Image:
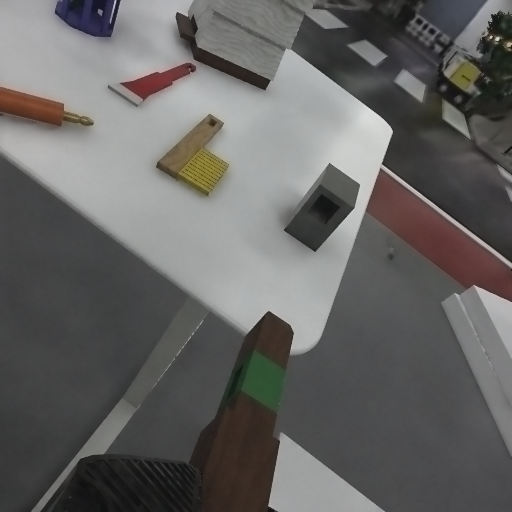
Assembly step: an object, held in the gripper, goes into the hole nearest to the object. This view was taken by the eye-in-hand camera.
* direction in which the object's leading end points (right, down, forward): [0.21, -0.47, 0.86]
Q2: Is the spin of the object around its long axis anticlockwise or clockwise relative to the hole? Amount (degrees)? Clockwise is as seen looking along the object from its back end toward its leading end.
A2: 2° clockwise
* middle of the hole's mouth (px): (323, 209)
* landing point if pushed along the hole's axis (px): (319, 207)
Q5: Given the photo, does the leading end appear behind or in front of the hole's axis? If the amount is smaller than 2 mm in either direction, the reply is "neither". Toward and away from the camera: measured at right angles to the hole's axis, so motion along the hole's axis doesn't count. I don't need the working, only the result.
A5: neither
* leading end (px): (271, 326)
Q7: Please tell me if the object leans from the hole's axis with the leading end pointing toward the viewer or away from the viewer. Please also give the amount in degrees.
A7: 7° away
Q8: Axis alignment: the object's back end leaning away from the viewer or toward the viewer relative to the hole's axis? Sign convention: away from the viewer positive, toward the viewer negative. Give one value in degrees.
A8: -7
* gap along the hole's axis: 12.84 cm
